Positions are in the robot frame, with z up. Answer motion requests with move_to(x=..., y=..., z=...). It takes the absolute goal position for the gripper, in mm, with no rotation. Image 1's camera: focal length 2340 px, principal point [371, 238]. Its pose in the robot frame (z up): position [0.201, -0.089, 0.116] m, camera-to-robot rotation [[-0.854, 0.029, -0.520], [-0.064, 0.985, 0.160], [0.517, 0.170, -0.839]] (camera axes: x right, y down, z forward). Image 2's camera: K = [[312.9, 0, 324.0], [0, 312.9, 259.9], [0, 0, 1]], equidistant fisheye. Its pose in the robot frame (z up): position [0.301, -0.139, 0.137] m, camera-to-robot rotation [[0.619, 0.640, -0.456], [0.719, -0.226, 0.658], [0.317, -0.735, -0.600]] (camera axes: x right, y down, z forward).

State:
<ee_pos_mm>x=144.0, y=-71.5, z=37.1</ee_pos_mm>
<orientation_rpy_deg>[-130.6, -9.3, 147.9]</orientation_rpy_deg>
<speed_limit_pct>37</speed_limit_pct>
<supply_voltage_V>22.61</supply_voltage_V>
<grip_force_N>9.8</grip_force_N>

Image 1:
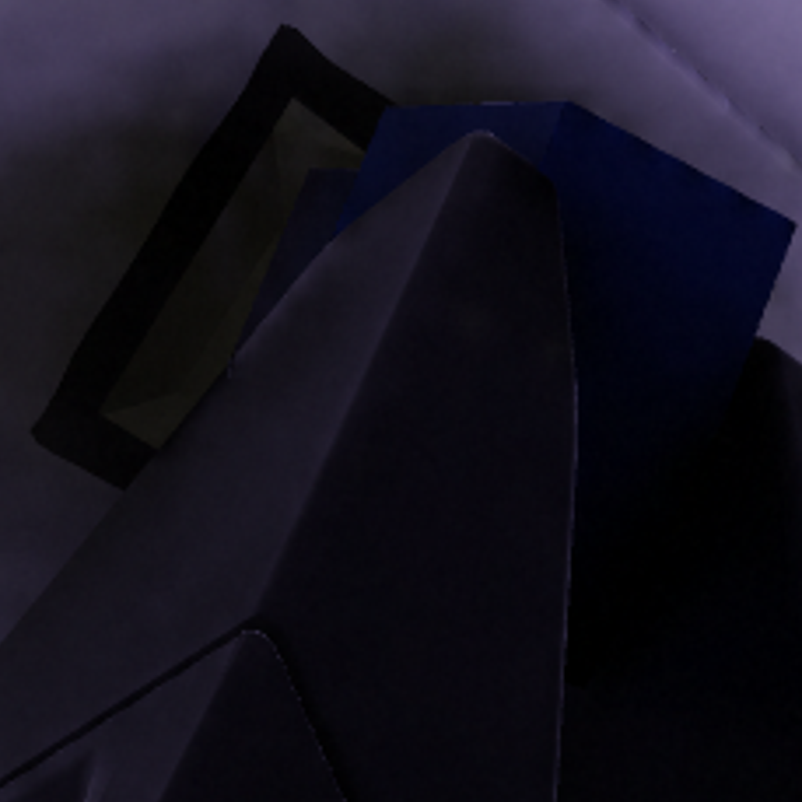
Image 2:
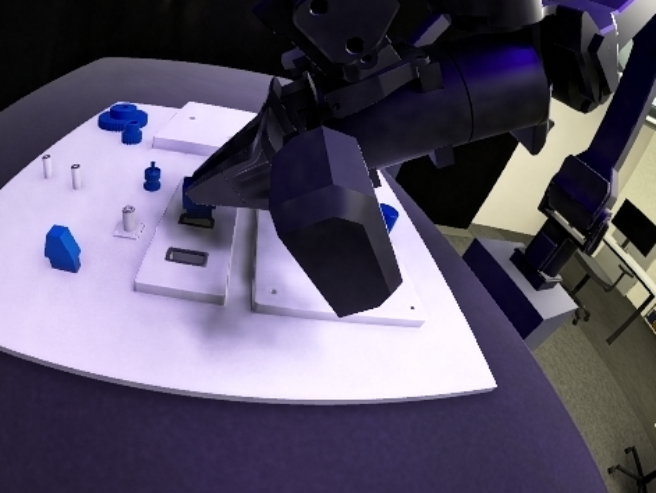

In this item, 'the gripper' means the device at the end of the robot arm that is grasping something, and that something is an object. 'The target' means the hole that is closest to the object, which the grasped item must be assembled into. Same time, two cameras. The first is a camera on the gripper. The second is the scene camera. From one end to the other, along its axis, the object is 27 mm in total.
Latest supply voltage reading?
22.61 V
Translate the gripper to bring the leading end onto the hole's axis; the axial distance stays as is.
move_to(x=145.3, y=-73.8, z=37.1)
